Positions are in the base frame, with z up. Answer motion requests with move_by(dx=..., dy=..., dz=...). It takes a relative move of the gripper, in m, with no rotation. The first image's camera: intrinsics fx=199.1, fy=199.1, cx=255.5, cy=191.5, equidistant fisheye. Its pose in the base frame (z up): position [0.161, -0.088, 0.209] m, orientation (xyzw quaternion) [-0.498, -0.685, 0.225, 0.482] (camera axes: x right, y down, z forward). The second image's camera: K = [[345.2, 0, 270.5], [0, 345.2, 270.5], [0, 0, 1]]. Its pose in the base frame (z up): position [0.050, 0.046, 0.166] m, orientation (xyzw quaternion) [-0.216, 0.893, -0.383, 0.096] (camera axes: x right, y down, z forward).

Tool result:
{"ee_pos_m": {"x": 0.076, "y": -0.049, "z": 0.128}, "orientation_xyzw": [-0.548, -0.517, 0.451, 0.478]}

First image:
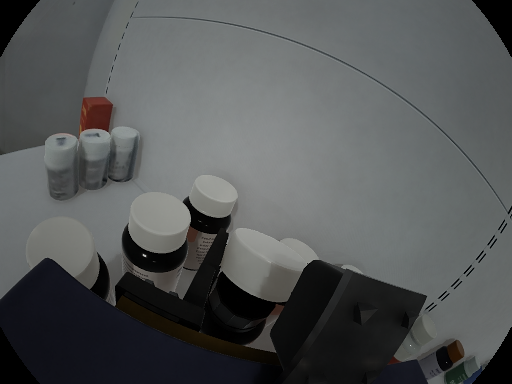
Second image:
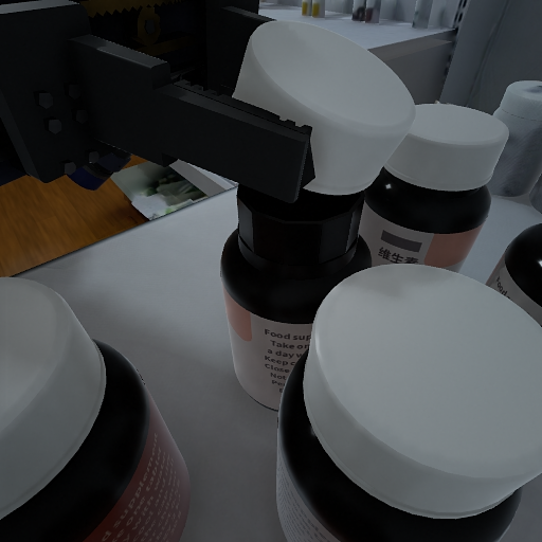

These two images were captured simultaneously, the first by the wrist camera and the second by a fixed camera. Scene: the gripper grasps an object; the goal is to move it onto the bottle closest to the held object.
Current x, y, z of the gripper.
{"x": 0.076, "y": -0.049, "z": 0.128}

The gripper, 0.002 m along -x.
move_by(dx=-0.002, dy=0.000, dz=0.000)

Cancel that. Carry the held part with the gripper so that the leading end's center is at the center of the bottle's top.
move_by(dx=0.001, dy=0.002, dz=-0.017)
